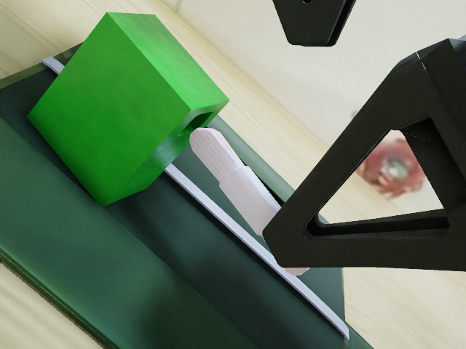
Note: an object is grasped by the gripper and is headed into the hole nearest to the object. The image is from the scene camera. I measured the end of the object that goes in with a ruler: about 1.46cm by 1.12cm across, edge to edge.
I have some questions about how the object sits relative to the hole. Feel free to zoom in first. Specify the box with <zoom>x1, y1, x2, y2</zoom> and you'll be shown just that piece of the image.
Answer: <zoom>180, 90, 350, 260</zoom>
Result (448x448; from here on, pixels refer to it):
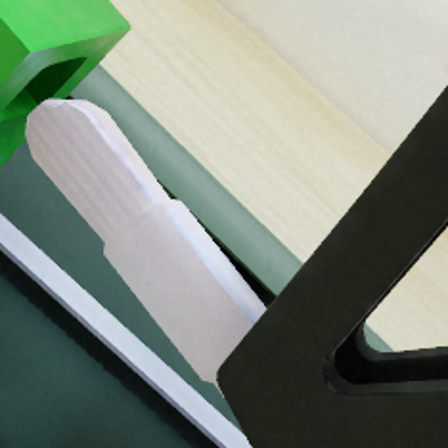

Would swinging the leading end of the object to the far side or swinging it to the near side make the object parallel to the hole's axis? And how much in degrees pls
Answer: far side, 1 degree

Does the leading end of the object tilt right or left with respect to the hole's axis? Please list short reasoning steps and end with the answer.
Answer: Leading end at (49, 108)
30 mm back along its center line: (182, 277)
If it were straight, that would be at (190, 271)
The difference has a component of 9.9 px left
At about 7.3 px/mm, that's 9.9 / 7.3 = 1.4 mm
Its rear end leans asin(1.4 / 30) = 3° that way, so its leading end points right
=> right

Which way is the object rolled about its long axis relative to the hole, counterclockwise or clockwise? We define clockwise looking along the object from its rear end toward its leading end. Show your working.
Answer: Across its leading end, its midline runs from (30, 125) to (69, 91)
Matched to the hole, that would run from (33, 124) to (67, 92)
So it's rolled about 13° clockwise
=> clockwise
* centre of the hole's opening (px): (41, 88)
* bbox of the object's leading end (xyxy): [15, 90, 82, 125]
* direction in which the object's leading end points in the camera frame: [-0.61, -0.78, 0.12]
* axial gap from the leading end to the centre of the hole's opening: 2.4 mm
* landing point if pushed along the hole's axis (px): (38, 95)
